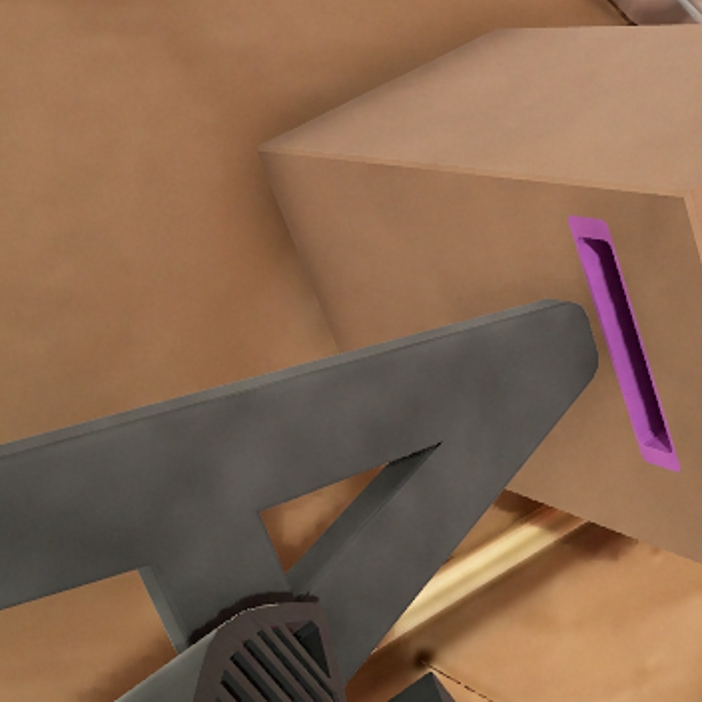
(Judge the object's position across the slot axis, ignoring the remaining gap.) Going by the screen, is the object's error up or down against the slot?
The error is up on the screen.
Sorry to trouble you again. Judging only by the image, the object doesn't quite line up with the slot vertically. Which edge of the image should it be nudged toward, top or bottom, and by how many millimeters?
Bottom, 3.7 mm
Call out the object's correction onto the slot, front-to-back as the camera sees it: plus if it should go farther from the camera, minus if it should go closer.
-1.0 mm
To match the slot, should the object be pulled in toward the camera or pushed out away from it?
Pulled in
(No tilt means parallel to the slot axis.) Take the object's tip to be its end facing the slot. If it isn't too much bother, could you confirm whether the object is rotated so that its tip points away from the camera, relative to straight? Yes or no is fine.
Yes
